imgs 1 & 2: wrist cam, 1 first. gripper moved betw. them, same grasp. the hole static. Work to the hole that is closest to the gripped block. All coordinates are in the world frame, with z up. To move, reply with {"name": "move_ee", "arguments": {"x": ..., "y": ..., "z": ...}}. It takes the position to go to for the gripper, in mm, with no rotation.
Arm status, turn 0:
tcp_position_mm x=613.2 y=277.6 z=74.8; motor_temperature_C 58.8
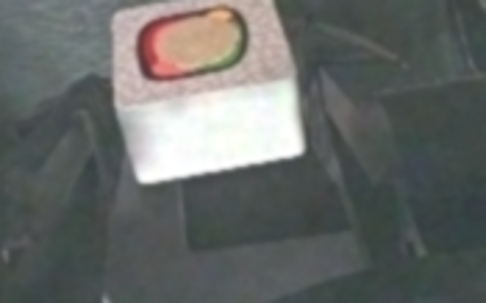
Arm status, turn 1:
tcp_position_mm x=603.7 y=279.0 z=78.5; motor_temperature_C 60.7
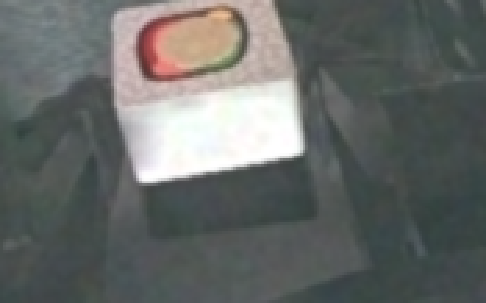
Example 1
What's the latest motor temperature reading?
60.7 C
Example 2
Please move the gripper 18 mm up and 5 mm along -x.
{"name": "move_ee", "arguments": {"x": 598.7, "y": 279.0, "z": 96.5}}
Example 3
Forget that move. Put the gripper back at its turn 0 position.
{"name": "move_ee", "arguments": {"x": 613.2, "y": 277.6, "z": 74.8}}
